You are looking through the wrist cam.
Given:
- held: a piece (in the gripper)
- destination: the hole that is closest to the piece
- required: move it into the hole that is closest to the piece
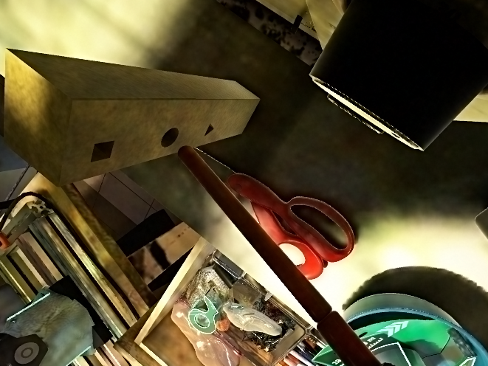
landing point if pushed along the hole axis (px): (171, 141)
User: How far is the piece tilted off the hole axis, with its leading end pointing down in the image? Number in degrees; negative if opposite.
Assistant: -10
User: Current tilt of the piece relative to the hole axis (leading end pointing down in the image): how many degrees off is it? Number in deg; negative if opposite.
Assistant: -10
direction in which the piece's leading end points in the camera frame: [-0.63, -0.69, 0.36]
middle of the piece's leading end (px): (183, 150)
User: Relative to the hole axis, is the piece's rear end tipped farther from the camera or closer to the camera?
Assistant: closer
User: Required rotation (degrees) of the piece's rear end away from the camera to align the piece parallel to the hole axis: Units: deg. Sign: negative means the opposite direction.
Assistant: 16
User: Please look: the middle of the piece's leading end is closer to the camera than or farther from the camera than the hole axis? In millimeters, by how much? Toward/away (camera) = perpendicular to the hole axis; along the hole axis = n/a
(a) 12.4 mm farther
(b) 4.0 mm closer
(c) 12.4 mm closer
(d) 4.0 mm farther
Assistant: d
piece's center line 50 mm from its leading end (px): (240, 218)
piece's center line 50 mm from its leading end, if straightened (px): (258, 207)
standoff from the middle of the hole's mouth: 8.3 mm
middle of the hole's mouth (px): (170, 137)
